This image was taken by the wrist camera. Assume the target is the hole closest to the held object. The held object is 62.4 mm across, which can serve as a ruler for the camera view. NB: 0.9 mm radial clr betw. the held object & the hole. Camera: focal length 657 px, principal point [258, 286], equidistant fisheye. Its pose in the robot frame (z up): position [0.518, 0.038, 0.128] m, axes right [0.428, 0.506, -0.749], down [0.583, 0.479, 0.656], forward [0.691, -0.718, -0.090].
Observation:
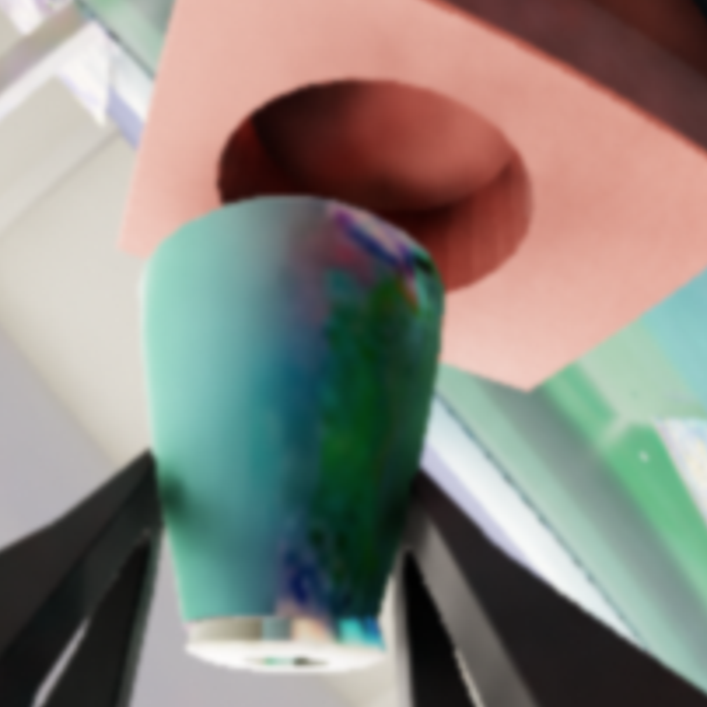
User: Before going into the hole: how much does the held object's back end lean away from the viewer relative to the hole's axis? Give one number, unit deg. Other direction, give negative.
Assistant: -5

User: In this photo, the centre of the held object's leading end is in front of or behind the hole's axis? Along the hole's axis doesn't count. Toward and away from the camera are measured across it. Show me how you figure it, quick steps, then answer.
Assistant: Leading end at [292, 296], hole at [373, 208]
Gap along the axis ≈ 13.8 mm
Pushed straight in, it lands at [302, 245]
Its miss has a component of 48.8 px away from the viewer
Scale that way ≈ 3.07 px/mm
Offset = 48.8 / 3.07 = 15.9 mm
Answer: Behind

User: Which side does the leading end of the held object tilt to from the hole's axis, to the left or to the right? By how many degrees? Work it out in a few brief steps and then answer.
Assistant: Leading end at [292, 296]
50 mm back along its center line: [282, 528]
If it were straight, that would be at [240, 530]
The difference has a component of 40.7 px to the right
At about 5.87 px/mm, that's 40.7 / 5.87 = 6.9 mm
Its back end leans asin(6.9 / 50) = 8° that way, so its leading end points to the left
Answer: 8 degrees left

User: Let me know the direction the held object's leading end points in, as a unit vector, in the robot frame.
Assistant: [0.02, -0.79, -0.61]

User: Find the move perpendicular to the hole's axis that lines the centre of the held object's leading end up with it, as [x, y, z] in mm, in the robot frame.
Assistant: [-8.2, 13.9, -13.0]

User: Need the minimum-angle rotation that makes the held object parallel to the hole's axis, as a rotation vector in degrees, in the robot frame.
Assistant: [10, 1, -1]
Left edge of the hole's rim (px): [216, 182]
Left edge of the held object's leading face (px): [151, 286]
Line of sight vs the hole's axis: 48 degrees
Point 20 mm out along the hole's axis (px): [362, 288]
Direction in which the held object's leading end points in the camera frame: [0.06, -0.77, 0.64]
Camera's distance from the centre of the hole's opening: 13.3 cm
